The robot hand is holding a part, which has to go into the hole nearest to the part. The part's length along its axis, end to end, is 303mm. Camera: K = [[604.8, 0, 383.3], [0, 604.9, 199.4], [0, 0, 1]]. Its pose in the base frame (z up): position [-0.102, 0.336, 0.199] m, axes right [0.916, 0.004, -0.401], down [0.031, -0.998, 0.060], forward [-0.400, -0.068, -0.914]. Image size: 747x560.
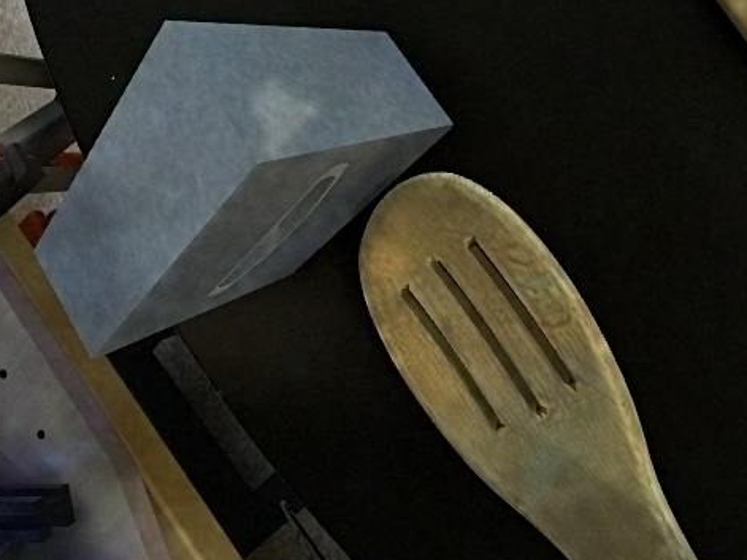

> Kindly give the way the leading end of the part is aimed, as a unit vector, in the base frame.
[-0.64, 0.76, -0.13]

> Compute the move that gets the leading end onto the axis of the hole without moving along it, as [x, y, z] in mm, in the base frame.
[-23.1, -17.7, 12.2]

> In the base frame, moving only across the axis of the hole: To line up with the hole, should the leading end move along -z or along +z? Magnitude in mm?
12.2 mm +z

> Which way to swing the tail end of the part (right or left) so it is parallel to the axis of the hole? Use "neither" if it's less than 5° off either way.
neither

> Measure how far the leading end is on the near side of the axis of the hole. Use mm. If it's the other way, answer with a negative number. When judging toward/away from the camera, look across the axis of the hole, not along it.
2.0

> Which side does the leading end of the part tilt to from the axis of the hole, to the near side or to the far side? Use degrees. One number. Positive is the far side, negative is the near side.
8

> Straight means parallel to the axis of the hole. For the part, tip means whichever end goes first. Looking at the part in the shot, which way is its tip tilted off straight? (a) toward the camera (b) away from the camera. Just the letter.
b
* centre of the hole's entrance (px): [278, 234]
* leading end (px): [386, 194]
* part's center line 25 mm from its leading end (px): [436, 267]
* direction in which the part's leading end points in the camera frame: [-0.53, -0.79, 0.32]
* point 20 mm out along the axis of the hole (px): [316, 293]
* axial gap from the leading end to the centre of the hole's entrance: 8.0 mm
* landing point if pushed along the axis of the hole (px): [371, 171]
